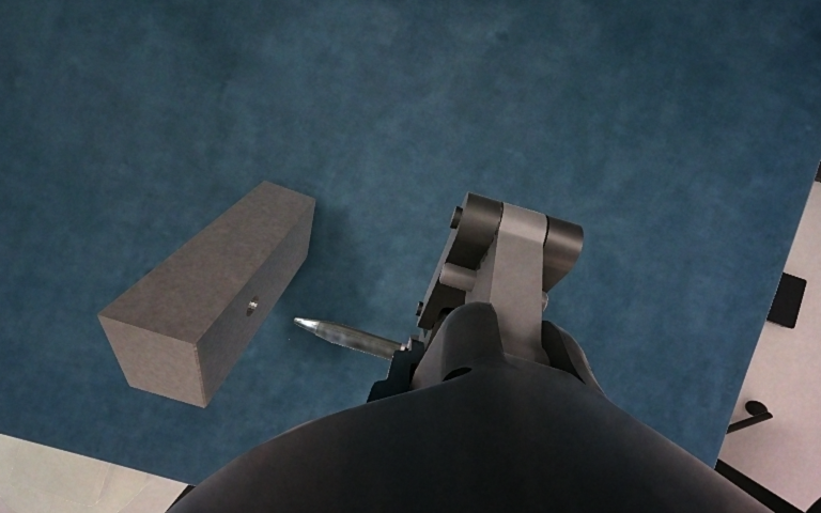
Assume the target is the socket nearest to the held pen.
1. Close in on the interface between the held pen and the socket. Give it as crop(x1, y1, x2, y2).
crop(190, 230, 350, 390)
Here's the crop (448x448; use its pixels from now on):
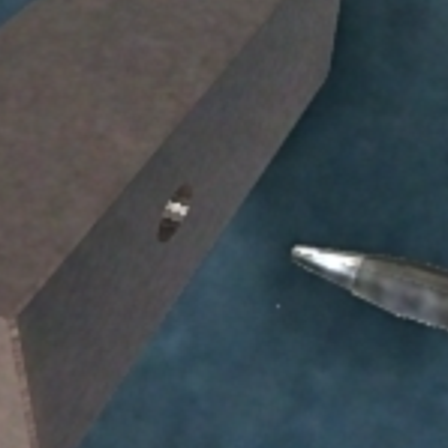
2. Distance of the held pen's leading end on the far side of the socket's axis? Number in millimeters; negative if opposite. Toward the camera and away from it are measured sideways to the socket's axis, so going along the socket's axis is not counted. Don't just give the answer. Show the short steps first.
Leading end at [294, 252], socket at [175, 212]
Gap along the axis ≈ 18.8 mm
Pushed straight in, it lands at [190, 219]
Its miss has a component of 16.3 px to the far side
Scale that way ≈ 1.83 px/mm
Offset = 16.3 / 1.83 = 8.9 mm
So: 8.9
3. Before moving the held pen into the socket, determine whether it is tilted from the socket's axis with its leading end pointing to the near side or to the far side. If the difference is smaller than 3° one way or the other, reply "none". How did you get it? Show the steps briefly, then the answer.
If it were straight, the held pen would be seen about 80° from end-on
It's seen about 73° from end-on
Its rear end leans 80 - 73 = 7° to the near side, so its leading end points to the far side
So: far side
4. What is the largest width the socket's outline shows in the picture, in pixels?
67 px
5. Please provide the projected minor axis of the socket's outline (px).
20 px
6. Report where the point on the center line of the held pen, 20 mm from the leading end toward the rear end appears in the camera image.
[401, 285]
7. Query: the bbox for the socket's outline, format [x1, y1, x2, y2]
[157, 182, 191, 243]
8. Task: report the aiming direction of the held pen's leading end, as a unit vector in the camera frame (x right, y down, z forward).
[-0.96, -0.29, 0.03]
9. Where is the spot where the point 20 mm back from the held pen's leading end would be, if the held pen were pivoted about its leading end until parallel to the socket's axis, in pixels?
[402, 287]
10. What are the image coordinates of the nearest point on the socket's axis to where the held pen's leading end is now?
[285, 248]
